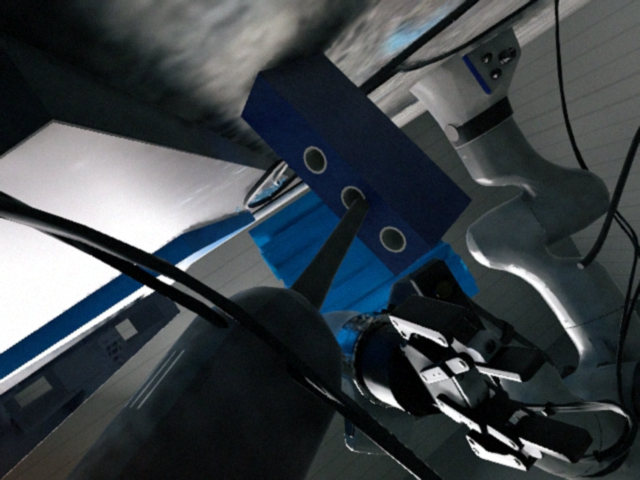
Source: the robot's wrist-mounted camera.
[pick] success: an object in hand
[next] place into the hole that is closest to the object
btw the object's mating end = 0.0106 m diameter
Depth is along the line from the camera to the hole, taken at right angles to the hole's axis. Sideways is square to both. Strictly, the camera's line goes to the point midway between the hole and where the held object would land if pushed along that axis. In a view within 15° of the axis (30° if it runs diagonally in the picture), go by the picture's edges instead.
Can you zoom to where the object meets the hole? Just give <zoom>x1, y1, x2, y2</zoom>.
<zoom>300, 130, 430, 260</zoom>
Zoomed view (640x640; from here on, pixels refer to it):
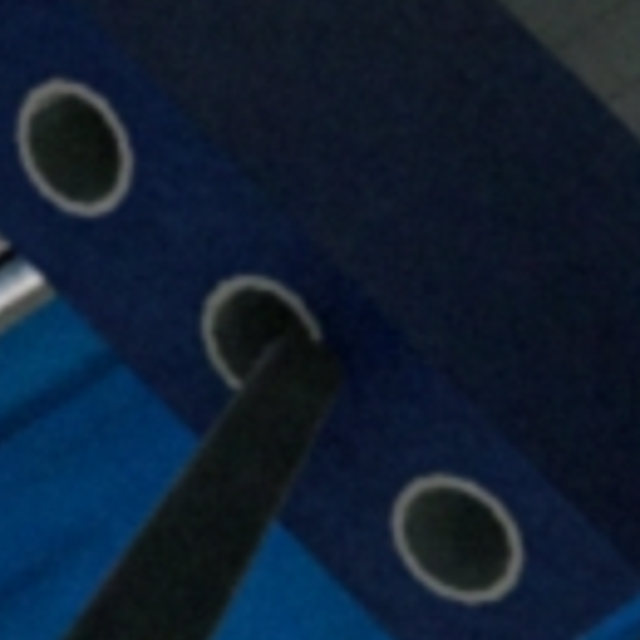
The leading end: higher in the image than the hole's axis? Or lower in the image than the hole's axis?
Lower
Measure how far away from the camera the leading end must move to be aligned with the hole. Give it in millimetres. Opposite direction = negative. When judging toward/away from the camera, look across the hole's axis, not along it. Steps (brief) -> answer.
Leading end at (305, 366), hole at (262, 342)
Gap along the axis ≈ 3.6 mm
Pushed straight in, it lands at (324, 351)
Its miss has a component of 43.6 px nearer to the camera
Scale that way ≈ 8.24 px/mm
Offset = 43.6 / 8.24 = 5.3 mm
Answer: 5.3
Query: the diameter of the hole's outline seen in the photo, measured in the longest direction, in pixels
119
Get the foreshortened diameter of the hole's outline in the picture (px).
89
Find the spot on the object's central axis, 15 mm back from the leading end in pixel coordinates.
(241, 471)
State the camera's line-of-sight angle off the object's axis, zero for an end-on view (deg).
45
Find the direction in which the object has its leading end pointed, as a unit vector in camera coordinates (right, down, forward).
[0.43, -0.66, 0.61]
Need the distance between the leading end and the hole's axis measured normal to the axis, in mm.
6.8
